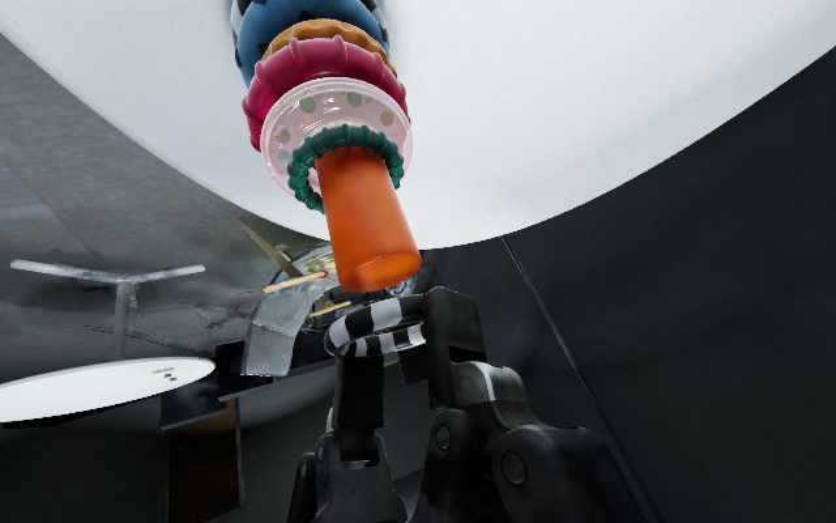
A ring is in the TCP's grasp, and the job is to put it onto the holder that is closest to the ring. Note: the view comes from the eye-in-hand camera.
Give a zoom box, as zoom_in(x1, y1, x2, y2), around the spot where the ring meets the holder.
zoom_in(320, 220, 550, 450)
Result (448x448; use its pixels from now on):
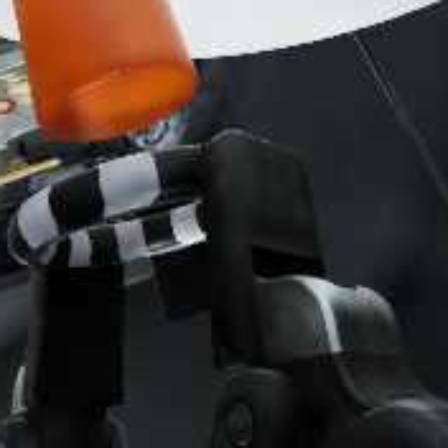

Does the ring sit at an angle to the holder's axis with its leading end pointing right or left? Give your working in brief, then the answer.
Leading end at [144, 190]
10 mm back along its center line: [154, 234]
If it were straight, that would be at [157, 233]
The difference has a component of 3.3 px left
At about 4.57 px/mm, that's 3.3 / 4.57 = 0.7 mm
Its rear end leans asin(0.7 / 10) = 4° that way, so its leading end points right
Answer: right

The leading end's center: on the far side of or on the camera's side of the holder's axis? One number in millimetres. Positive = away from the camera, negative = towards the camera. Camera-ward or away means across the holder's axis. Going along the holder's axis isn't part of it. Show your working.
Leading end at [144, 190], holder at [122, 111]
Gap along the axis ≈ 20.4 mm
Pushed straight on, it lands at [121, 111]
Its miss has a component of 0.2 px towards the camera
Scale that way ≈ 1.54 px/mm
Offset = 0.2 / 1.54 = 0.1 mm
Answer: -0.1

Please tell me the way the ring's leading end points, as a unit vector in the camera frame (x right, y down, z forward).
[-0.24, -0.87, 0.43]

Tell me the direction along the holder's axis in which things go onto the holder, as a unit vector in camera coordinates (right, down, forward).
[-0.31, -0.87, 0.39]

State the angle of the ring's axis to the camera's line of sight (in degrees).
75

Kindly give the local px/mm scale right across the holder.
4.1

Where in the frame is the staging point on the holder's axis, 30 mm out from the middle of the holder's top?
[157, 231]
